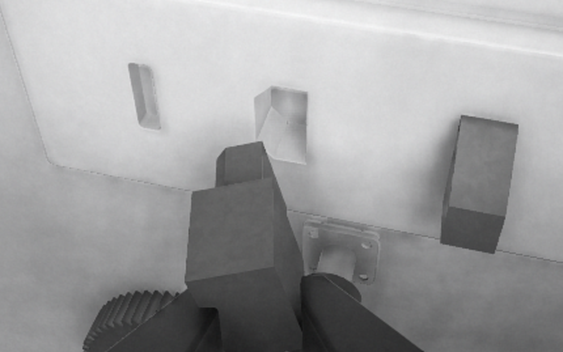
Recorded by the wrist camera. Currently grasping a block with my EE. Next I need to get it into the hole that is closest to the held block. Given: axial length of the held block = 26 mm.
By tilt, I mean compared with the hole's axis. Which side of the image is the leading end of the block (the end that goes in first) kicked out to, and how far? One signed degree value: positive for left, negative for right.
16°

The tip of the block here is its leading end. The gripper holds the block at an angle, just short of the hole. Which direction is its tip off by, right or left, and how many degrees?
Left, 16 degrees

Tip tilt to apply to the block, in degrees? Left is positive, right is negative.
-16°

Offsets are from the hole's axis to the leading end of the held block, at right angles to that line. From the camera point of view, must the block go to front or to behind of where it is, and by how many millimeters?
To behind, 6.0 mm

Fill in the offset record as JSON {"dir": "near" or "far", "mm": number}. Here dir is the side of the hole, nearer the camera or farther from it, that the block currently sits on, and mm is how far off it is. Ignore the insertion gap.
{"dir": "near", "mm": 6.0}

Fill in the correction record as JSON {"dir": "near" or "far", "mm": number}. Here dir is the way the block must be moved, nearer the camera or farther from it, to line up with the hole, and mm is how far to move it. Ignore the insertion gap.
{"dir": "far", "mm": 6.0}
